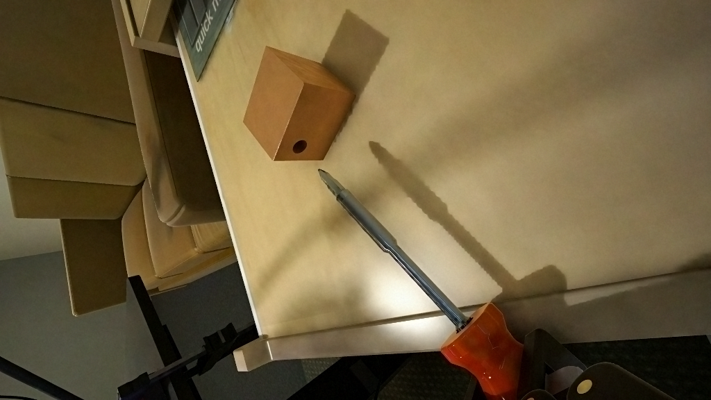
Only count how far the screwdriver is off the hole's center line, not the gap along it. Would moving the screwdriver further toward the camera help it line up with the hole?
No
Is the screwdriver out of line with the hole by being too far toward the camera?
Yes
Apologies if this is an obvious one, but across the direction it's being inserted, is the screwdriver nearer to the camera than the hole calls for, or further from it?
nearer
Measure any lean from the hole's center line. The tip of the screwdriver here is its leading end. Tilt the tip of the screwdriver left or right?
Right
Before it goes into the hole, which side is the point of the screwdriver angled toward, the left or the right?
It's angled toward the left.
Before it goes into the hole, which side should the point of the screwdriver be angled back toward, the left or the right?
It should be angled back toward the right.
